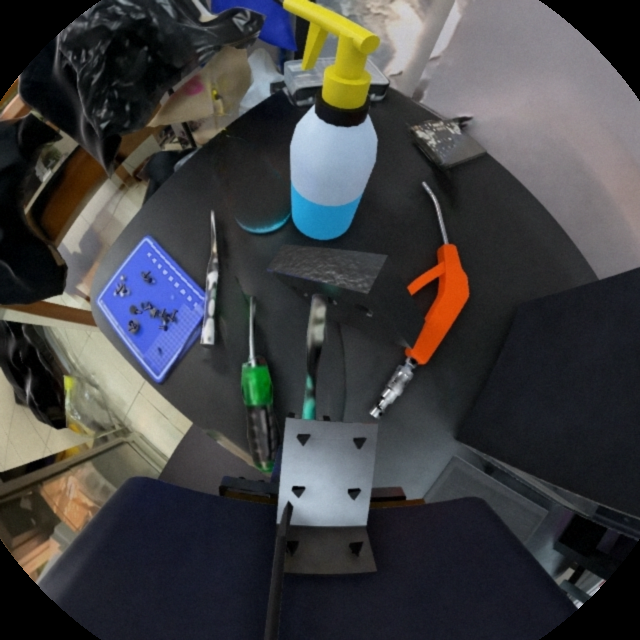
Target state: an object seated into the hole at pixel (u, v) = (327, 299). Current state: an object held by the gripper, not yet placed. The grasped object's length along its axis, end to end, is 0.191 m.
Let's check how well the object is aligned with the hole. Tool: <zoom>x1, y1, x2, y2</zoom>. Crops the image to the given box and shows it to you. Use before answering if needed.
<zoom>250, 230, 370, 350</zoom>
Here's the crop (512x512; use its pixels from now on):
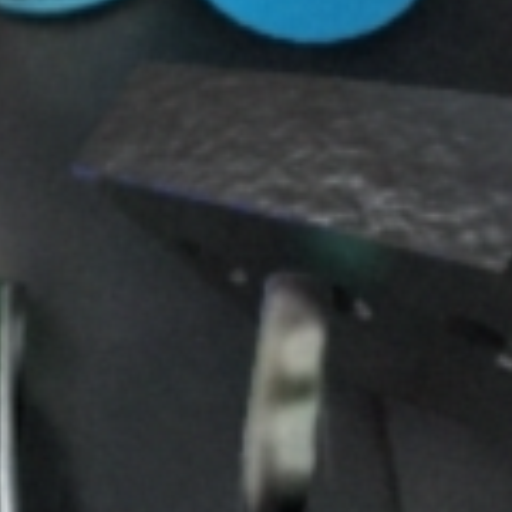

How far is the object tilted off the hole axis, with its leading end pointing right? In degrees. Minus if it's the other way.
-22

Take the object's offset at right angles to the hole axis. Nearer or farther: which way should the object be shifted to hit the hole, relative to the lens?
Farther

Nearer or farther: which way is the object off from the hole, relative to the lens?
Nearer

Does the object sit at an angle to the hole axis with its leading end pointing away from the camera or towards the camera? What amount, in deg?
4° away
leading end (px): [300, 280]
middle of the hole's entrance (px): [332, 296]
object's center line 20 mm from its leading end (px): [284, 397]
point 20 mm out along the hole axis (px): [278, 391]
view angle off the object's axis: 74°
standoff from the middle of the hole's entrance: 4 mm
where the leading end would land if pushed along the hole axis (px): [312, 260]
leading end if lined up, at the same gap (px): [321, 315]
